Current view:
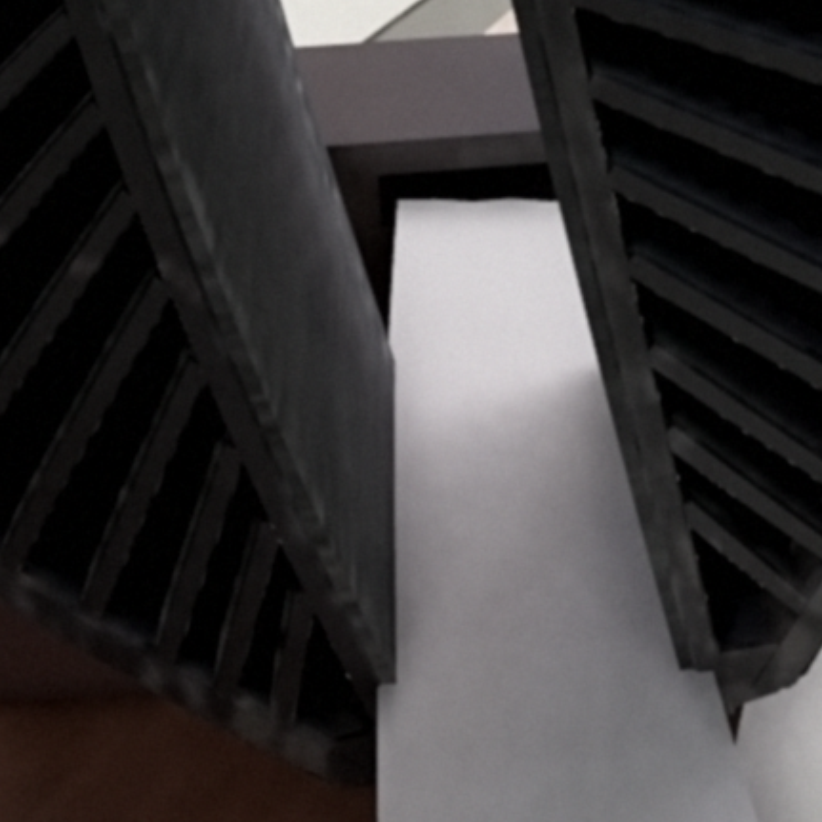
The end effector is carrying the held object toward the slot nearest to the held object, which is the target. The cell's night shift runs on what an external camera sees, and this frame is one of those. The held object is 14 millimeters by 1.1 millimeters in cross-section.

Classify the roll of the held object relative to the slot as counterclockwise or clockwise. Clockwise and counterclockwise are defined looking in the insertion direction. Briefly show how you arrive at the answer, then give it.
Across its leading end, its midline runs from (398, 206) to (585, 205)
Matched to the slot, that would run from (398, 210) to (585, 201)
So it's rolled about 3° clockwise
So: Clockwise
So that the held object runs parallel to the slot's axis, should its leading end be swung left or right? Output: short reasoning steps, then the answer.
Leading end at (492, 205)
50 mm back along its center line: (550, 714)
If it were straight, that would be at (644, 712)
The difference has a component of 88.5 px left
At about 24.12 px/mm, that's 88.5 / 24.12 = 3.7 mm
Its tail end leans asin(3.7 / 50) = 4° that way, so its leading end points right
So: Left
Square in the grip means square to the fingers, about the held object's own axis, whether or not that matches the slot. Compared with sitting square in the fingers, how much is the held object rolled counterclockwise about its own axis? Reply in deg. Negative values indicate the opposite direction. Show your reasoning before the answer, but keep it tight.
Across its leading end, its midline runs from (398, 206) to (585, 205)
Square in the fingers, that would run from (402, 227) to (583, 184)
So it's rolled about 14° clockwise
So: -14
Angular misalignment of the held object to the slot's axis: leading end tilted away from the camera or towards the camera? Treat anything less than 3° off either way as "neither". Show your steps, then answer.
Leading end at (492, 205)
50 mm back along its center line: (550, 714)
If it were straight, that would be at (644, 712)
The difference has a component of 21.1 px towards the camera
At about 15.45 px/mm, that's 21.1 / 15.45 = 1.4 mm
Its tail end leans asin(1.4 / 50) = 2° that way, so its leading end points away from the camera
So: neither
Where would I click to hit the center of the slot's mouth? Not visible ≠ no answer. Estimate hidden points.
(492, 192)
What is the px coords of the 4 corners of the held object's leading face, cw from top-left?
(398, 199), (585, 198), (585, 212), (398, 212)
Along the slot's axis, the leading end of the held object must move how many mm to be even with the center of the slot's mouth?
2.0 mm
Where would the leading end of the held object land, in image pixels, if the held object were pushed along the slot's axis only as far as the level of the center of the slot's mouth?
(489, 194)
